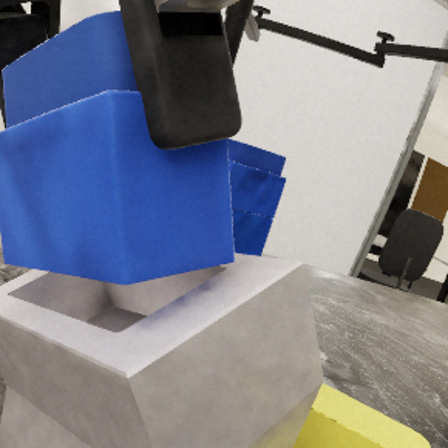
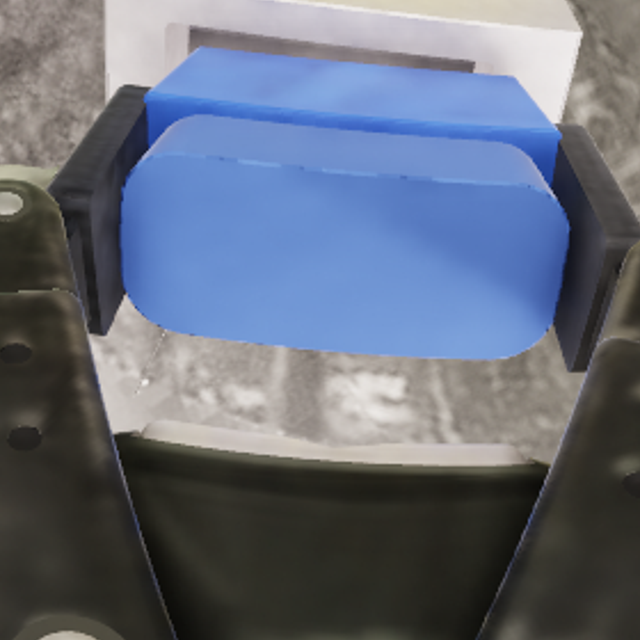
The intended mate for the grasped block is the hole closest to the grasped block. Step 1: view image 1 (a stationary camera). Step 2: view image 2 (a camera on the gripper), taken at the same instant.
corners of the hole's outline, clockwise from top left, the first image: [5, 294], [92, 250], [229, 267], [117, 333]
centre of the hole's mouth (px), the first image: [102, 281]

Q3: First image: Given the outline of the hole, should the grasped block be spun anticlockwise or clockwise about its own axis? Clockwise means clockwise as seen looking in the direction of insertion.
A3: clockwise
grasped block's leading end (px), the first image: [105, 261]
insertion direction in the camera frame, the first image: [0.29, 0.86, 0.42]
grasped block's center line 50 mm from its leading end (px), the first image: [88, 68]
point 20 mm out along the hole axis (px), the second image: [313, 174]

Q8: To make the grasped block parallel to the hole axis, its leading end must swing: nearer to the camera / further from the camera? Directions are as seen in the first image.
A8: further

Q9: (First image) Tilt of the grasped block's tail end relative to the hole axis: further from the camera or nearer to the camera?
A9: further
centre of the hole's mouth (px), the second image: [321, 117]
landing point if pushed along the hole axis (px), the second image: [351, 122]
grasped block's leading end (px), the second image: [350, 140]
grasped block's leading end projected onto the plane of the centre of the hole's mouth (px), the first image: [113, 285]

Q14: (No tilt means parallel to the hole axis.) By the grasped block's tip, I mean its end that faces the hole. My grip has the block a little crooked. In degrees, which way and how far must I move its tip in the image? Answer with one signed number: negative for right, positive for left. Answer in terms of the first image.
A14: -14°

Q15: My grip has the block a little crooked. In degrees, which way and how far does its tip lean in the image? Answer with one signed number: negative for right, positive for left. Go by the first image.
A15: 14°
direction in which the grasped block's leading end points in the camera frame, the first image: [0.08, 0.96, 0.28]

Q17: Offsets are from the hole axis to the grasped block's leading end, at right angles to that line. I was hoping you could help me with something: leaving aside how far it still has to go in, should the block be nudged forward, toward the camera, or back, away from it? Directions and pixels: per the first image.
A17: back

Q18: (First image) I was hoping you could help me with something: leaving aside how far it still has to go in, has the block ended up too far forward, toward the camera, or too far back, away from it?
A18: forward
